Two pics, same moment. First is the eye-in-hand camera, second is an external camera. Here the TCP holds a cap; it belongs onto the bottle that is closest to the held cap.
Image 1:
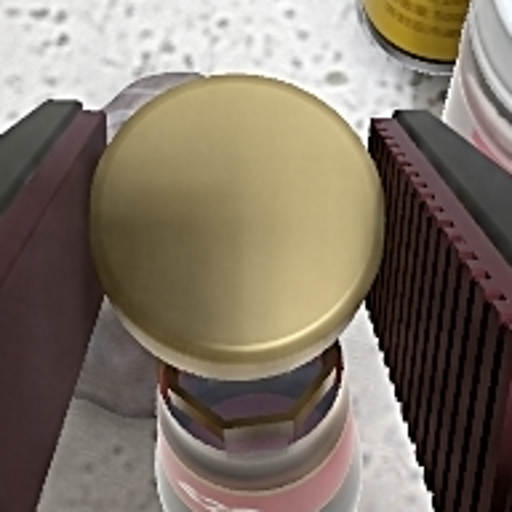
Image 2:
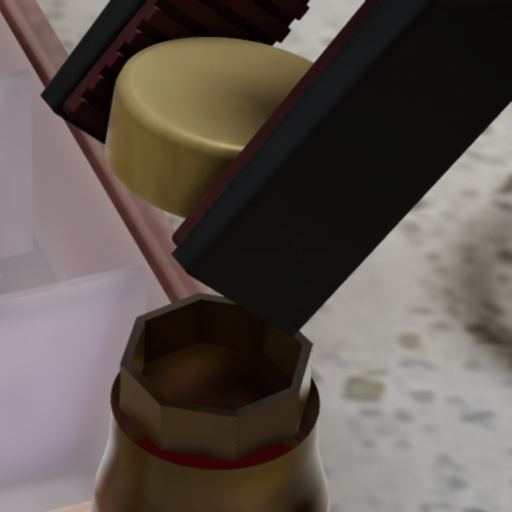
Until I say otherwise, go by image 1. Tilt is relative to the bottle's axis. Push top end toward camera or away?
away

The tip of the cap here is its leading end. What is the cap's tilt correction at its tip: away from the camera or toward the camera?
The tip needs 10° toward the camera.

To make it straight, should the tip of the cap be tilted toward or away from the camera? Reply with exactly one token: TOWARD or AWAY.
TOWARD

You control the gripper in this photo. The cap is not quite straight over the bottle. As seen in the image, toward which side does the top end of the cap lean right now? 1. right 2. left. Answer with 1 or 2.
1

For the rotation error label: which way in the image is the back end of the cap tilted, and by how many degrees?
Right, 3°

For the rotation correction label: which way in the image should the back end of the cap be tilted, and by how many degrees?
Left, 3°
